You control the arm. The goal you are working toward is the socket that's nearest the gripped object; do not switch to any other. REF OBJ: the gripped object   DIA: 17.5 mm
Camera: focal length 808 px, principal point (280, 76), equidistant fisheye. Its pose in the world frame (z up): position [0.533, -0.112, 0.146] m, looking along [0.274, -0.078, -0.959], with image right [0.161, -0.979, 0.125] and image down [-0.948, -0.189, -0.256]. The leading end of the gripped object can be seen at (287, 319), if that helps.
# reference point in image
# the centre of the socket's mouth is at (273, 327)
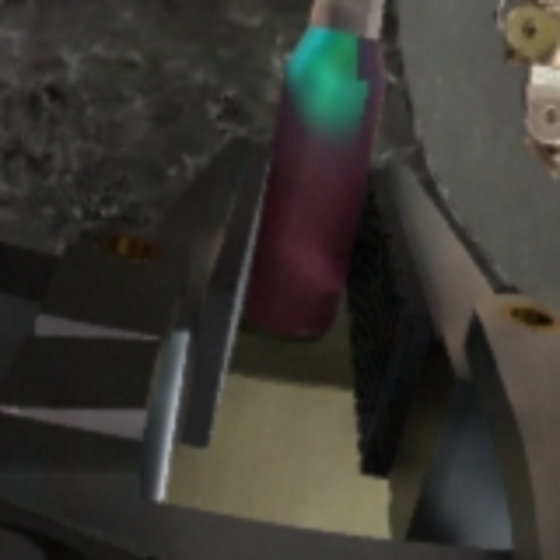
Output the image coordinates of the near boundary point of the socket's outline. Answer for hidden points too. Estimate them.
(270, 340)

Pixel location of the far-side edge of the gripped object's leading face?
(290, 305)

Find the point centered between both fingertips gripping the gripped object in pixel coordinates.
(308, 214)

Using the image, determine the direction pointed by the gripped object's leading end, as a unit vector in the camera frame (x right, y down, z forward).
[-0.18, 0.98, 0.03]

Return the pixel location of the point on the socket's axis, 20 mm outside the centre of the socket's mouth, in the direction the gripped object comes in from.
(293, 226)

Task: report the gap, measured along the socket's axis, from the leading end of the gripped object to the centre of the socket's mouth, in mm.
5

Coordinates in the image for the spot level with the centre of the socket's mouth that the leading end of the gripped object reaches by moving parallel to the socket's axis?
(283, 344)

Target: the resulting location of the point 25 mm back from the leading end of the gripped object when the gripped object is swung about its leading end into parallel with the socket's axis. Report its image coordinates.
(314, 181)

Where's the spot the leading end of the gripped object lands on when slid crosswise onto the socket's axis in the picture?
(278, 304)

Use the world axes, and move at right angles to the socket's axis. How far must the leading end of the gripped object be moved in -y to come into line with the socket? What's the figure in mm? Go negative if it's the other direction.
-1

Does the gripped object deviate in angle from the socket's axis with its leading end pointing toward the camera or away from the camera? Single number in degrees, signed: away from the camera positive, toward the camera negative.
+5.4

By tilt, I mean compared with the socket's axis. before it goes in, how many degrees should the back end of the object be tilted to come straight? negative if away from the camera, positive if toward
-5.4°

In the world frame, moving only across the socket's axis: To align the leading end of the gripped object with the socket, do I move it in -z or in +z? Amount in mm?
Can't tell exactly from this view: probably between 19 mm -z and 7 mm -z. A closer look or another angle would help.

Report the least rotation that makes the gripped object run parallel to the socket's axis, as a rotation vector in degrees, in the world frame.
[0, 5, 0]

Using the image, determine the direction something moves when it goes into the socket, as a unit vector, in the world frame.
[-0.98, 0.00, -0.21]

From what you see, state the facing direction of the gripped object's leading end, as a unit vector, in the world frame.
[-0.95, -0.01, -0.30]

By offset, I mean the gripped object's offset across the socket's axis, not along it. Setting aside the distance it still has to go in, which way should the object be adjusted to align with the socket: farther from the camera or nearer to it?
Farther

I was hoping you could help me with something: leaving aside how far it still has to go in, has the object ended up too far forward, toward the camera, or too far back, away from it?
forward

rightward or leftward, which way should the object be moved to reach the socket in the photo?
leftward

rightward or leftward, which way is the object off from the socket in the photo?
rightward
